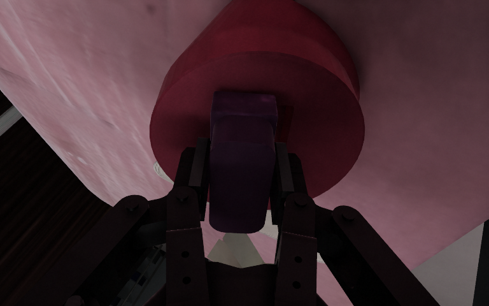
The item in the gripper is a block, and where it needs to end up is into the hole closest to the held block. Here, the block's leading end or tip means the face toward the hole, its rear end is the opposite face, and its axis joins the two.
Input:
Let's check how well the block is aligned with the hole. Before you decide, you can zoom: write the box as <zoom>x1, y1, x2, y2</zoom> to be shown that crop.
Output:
<zoom>160, 0, 400, 240</zoom>
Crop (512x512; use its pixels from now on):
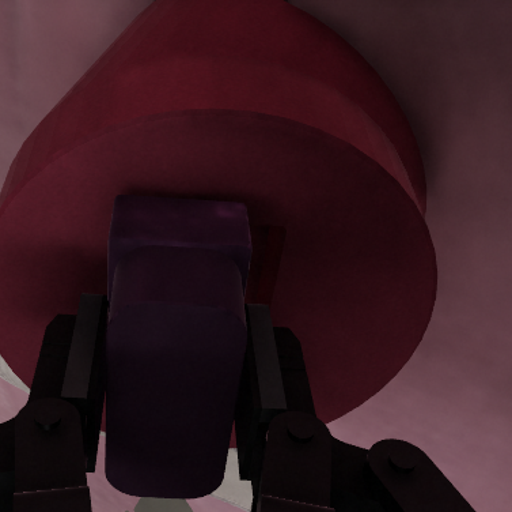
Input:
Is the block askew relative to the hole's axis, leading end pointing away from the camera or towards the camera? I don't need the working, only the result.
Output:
Away
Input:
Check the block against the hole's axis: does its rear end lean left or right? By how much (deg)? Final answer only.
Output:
1° right
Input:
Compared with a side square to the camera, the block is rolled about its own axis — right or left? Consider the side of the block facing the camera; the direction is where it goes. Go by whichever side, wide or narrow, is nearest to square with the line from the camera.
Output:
Right
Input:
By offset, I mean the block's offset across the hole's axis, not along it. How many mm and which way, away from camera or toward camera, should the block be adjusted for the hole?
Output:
11.7 mm away from the camera.
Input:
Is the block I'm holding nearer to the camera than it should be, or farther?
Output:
It's nearer than it should be.
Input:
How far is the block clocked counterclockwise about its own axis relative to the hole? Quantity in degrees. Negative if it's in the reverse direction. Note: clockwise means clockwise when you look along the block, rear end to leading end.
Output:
0
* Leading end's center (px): [172, 305]
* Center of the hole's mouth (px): [205, 318]
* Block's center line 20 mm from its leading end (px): [171, 355]
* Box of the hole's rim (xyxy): [140, 217, 287, 397]
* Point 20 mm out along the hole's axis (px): [206, 371]
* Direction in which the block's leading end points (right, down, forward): [0.00, -0.62, 0.78]
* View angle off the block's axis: 37°
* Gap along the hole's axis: 7.5 mm
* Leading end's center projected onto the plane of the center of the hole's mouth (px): [173, 286]
